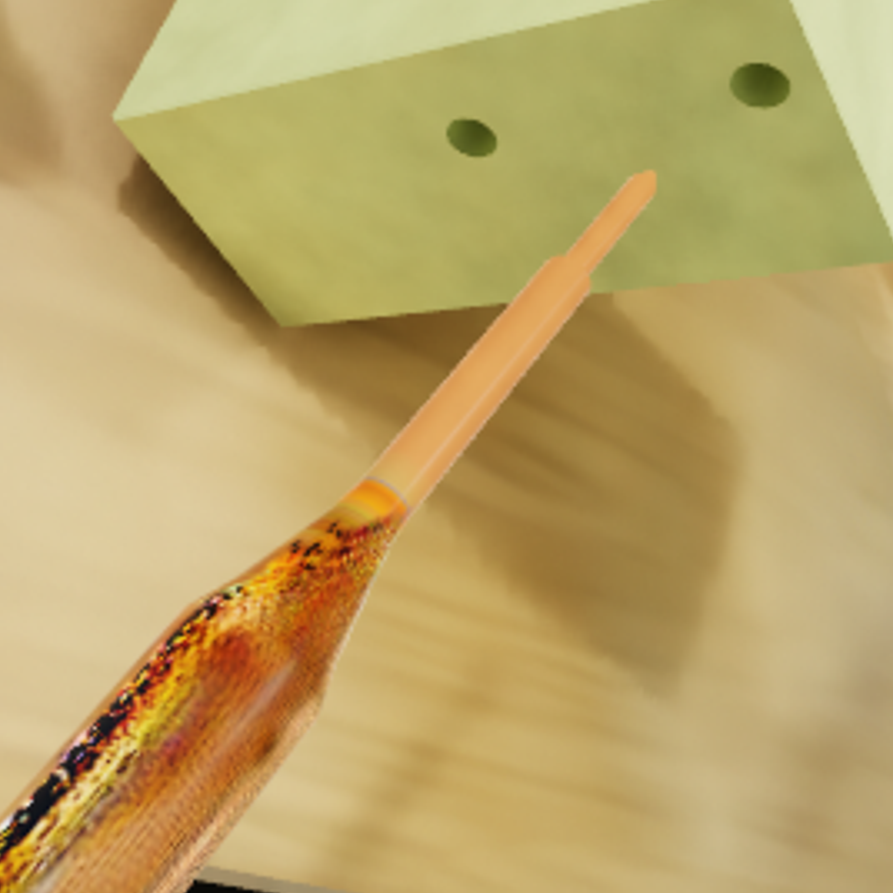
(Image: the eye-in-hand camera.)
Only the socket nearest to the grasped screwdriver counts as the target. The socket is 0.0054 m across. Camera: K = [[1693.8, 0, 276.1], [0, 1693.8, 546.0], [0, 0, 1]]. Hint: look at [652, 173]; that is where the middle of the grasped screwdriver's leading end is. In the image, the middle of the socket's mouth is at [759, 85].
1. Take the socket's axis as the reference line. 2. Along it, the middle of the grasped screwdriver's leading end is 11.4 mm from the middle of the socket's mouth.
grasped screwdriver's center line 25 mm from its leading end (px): [505, 351]
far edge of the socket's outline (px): [752, 106]
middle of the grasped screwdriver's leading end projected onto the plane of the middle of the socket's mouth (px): [685, 81]
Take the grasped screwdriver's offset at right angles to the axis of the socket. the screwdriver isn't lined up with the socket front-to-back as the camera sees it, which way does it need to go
forward, toward the camera
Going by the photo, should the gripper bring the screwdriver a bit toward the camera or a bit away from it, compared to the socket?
A bit toward the camera, 2 mm.
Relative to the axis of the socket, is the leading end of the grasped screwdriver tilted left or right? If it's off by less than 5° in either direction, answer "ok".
right
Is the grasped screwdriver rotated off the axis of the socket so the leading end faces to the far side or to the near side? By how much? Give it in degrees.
far side, 5°
